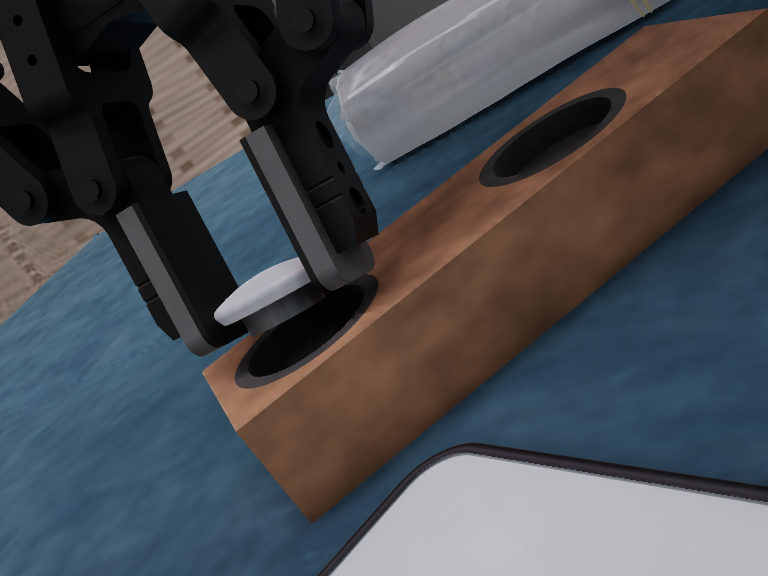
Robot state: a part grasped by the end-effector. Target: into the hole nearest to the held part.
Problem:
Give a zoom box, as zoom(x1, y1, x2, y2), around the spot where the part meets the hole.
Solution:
zoom(170, 220, 430, 480)
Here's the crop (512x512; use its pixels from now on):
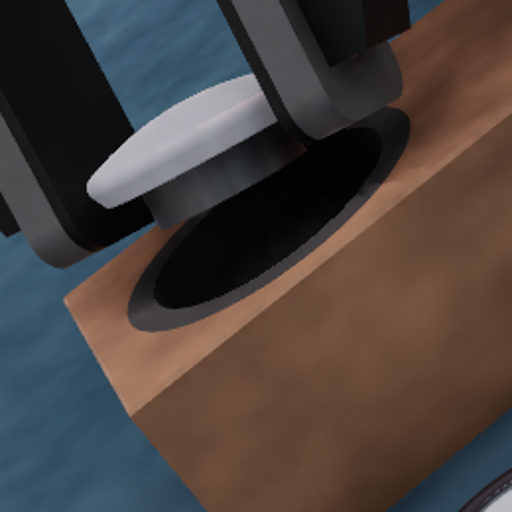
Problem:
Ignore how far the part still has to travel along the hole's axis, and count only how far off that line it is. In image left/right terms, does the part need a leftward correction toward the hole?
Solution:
No
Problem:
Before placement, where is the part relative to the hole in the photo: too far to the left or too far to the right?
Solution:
It's too far to the left.
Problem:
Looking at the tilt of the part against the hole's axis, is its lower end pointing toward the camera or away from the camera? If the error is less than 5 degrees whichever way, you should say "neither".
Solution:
toward
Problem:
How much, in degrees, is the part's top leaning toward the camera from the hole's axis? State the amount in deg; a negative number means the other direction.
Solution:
-13
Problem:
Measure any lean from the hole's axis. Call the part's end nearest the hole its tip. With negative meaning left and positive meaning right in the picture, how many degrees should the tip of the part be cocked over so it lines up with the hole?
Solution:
8°
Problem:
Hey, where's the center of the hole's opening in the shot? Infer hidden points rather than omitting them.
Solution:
(267, 215)
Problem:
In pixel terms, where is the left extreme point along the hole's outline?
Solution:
(155, 300)
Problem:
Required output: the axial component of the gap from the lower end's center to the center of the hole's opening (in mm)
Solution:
5.3 mm
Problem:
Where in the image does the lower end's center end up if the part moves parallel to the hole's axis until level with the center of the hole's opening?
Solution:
(260, 224)
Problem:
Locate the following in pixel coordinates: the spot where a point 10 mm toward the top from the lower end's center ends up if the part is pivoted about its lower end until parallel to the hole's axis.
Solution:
(182, 123)
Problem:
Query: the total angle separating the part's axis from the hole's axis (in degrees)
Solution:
16 degrees
